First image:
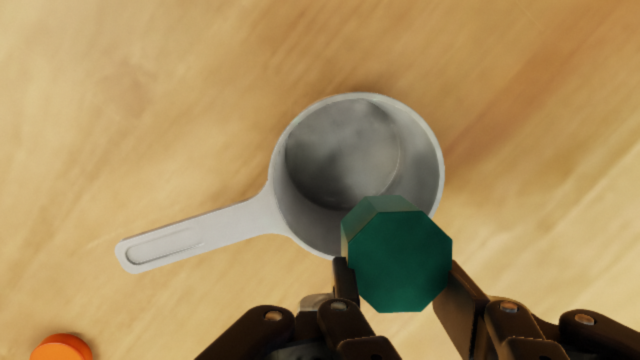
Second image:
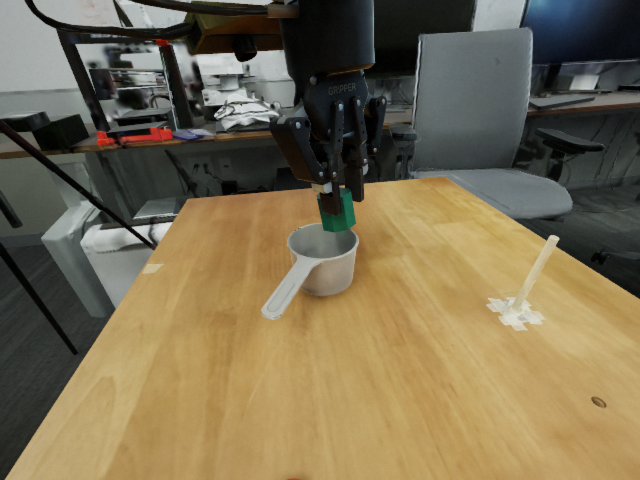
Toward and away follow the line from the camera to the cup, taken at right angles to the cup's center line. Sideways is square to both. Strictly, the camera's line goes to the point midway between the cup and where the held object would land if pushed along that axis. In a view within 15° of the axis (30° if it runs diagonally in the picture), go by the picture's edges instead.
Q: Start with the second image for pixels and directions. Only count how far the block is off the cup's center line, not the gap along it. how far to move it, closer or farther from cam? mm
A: farther, 5.3 mm

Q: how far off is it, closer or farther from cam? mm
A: closer, 5.3 mm

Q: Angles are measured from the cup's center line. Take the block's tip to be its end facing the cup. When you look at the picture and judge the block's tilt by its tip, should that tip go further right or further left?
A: The tip should go further left.

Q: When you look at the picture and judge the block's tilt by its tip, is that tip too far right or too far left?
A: The tip is too far right.

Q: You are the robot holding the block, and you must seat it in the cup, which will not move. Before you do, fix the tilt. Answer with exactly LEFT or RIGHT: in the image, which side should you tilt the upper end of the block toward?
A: RIGHT

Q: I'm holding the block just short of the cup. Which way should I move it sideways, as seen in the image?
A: Left.

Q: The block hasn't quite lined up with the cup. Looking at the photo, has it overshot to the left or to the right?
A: It has overshot to the right.

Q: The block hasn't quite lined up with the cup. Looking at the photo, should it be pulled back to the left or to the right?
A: It should be pulled back to the left.

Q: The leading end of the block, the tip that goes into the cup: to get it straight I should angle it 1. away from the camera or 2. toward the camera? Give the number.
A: 1

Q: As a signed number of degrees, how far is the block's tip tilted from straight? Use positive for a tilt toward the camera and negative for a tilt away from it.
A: +5°
